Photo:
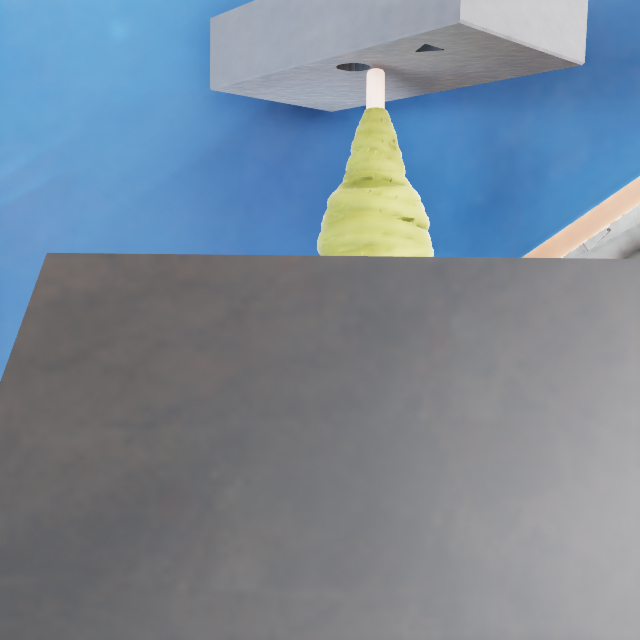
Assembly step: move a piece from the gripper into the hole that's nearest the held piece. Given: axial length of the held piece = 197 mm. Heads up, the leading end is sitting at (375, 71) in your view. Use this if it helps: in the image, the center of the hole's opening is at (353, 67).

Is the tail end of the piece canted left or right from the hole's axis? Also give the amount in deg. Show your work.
Leading end at (375, 71)
30 mm back along its center line: (374, 194)
If it were straight, that would be at (372, 197)
The difference has a component of 1.3 px right
At about 4.16 px/mm, that's 1.3 / 4.16 = 0.3 mm
Its tail end leans asin(0.3 / 30) = 1° that way, so its leading end points left
Answer: 1° right

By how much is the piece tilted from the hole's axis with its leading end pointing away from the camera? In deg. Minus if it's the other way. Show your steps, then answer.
If it were straight, the piece would be seen about 77° from end-on
It's seen about 67° from end-on
Its tail end leans 77 - 67 = 10° toward the camera, so its leading end points away from the camera
Answer: 10

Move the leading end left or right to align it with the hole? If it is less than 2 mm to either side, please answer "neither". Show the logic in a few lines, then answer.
Leading end at (375, 71), hole at (353, 67)
Gap along the axis ≈ 1.3 mm
Pushed straight in, it lands at (375, 65)
Its miss has a component of 22.4 px right
Scale that way ≈ 4.15 px/mm
Offset = 22.4 / 4.15 = 5.4 mm
Answer: left

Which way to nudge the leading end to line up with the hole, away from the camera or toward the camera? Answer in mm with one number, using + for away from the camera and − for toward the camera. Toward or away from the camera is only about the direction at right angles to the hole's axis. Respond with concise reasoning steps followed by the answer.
Leading end at (375, 71), hole at (353, 67)
Gap along the axis ≈ 1.3 mm
Pushed straight in, it lands at (375, 65)
Its miss has a component of 2.0 px toward the camera
Scale that way ≈ 1.02 px/mm
Offset = 2.0 / 1.02 = 2.0 mm
Answer: 2.0

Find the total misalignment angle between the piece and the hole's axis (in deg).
10
